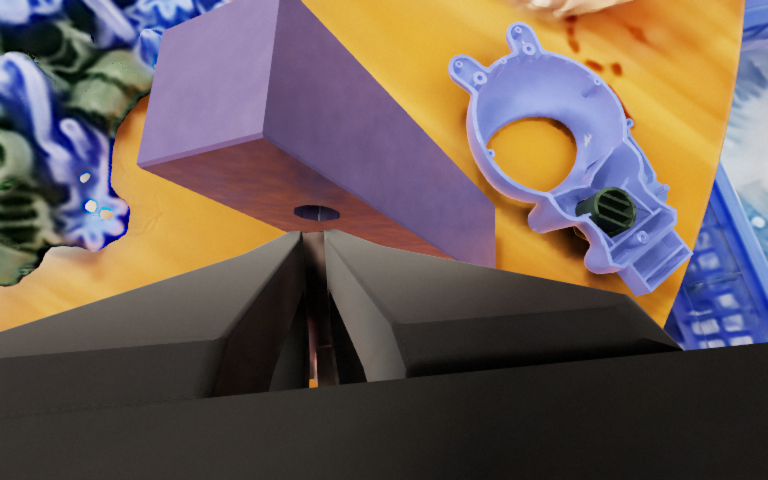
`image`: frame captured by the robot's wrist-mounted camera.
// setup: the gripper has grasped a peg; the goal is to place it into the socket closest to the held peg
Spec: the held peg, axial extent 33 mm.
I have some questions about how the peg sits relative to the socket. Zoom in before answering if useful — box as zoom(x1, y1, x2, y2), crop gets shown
zoom(220, 140, 430, 350)
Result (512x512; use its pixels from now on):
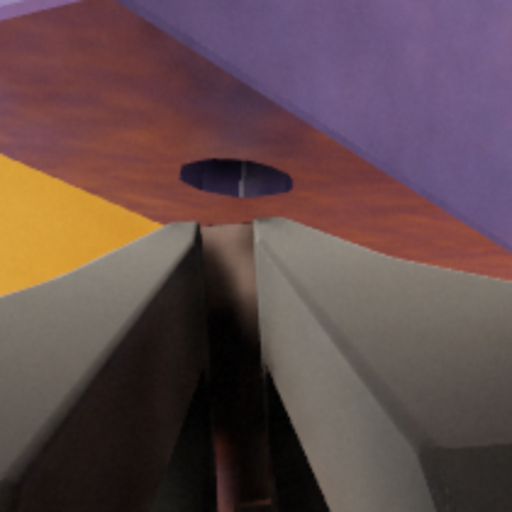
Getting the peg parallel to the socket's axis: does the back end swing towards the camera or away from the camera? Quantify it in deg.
towards, 18°
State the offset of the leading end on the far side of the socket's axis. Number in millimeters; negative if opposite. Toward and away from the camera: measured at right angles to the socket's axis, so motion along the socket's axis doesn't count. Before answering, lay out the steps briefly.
Leading end at (227, 224), socket at (235, 179)
Gap along the axis ≈ 4.2 mm
Pushed straight in, it lands at (231, 178)
Its miss has a component of 0.3 px towards the camera
Scale that way ≈ 3.66 px/mm
Offset = 0.3 / 3.66 = 0.1 mm
Answer: -0.1
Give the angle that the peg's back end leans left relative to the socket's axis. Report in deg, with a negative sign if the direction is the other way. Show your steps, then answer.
Leading end at (227, 224)
20 mm back along its center line: (241, 453)
If it were straight, that would be at (205, 457)
The difference has a component of 36.5 px right
At about 11.93 px/mm, that's 36.5 / 11.93 = 3.1 mm
Its back end leans asin(3.1 / 20) = 9° that way, so its leading end points left
Answer: -9
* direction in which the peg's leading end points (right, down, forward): [-0.06, -1.00, -0.04]
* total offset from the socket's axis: 0.4 mm
